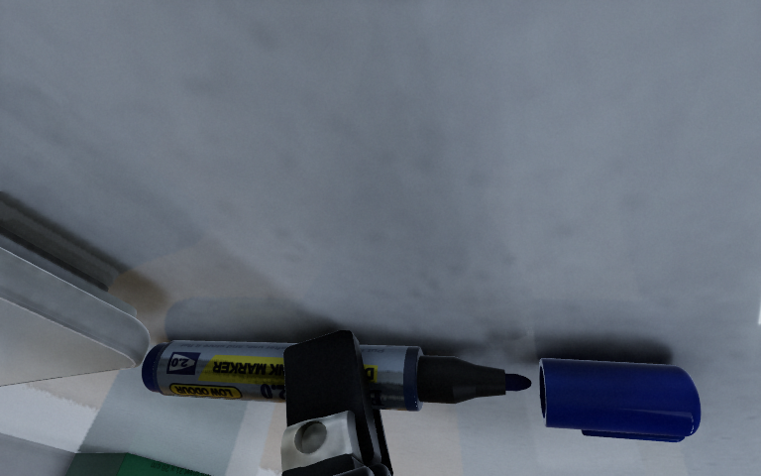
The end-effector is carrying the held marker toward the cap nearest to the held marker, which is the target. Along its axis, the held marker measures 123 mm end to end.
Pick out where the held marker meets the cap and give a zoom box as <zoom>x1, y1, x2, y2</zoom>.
<zoom>450, 320, 580, 450</zoom>
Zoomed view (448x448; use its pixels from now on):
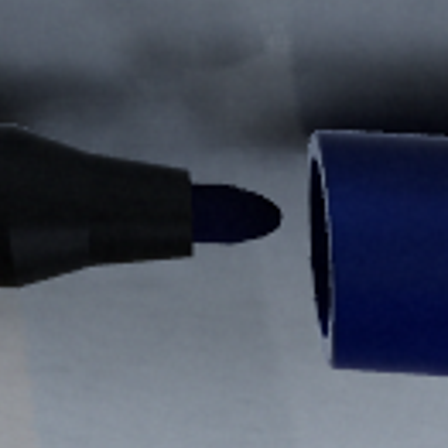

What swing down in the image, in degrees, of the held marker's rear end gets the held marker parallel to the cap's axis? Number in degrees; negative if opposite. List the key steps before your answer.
Leading end at (282, 216)
20 mm back along its center line: (28, 205)
If it were straight, that would be at (28, 202)
The difference has a component of 3.2 px down in the image
At about 12.65 px/mm, that's 3.2 / 12.65 = 0.3 mm
Its rear end leans asin(0.3 / 20) = 1° that way, so its leading end points up in the image
Answer: -1
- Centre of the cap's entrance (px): (319, 246)
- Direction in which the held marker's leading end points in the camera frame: [0.97, -0.04, -0.25]
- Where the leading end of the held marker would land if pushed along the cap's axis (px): (318, 218)
